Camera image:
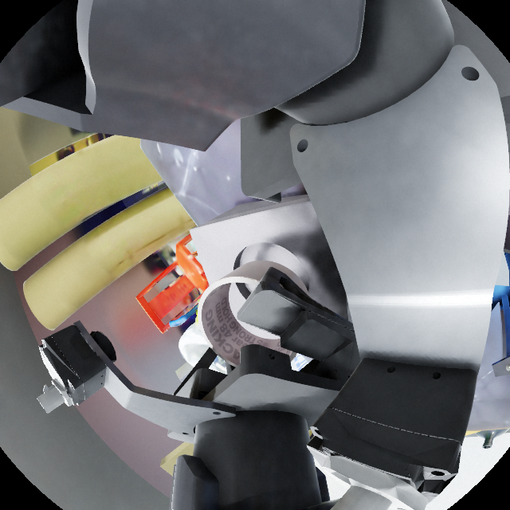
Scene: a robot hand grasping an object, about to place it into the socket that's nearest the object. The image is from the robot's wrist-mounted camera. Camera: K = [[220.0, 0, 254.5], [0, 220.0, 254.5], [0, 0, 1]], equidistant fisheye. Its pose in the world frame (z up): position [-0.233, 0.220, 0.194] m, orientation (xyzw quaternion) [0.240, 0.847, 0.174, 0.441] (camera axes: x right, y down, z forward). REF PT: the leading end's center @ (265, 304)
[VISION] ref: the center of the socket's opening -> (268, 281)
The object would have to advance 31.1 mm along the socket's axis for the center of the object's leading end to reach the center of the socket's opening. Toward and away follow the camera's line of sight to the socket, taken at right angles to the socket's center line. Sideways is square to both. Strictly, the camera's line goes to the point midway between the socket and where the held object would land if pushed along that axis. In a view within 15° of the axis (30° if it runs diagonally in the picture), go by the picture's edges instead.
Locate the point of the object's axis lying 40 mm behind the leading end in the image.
(248, 325)
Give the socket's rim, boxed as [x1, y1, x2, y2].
[233, 242, 308, 314]
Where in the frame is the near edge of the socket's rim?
(290, 251)
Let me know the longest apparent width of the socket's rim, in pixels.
81 px
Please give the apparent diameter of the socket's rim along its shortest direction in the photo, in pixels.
65 px
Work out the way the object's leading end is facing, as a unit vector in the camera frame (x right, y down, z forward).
[0.36, -0.21, 0.91]
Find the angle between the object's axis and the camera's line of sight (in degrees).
31°
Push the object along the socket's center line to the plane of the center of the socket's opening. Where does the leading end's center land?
(277, 287)
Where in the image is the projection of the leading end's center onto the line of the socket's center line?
(255, 297)
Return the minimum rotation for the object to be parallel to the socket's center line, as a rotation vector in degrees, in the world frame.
[-5, 10, -2]
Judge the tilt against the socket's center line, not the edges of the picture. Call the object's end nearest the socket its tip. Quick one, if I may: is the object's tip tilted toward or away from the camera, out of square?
Away
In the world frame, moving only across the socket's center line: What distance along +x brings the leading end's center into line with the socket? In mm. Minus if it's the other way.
4.4
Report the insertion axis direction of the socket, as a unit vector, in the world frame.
[0.37, 0.00, -0.93]
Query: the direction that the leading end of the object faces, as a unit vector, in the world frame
[0.52, 0.10, -0.85]
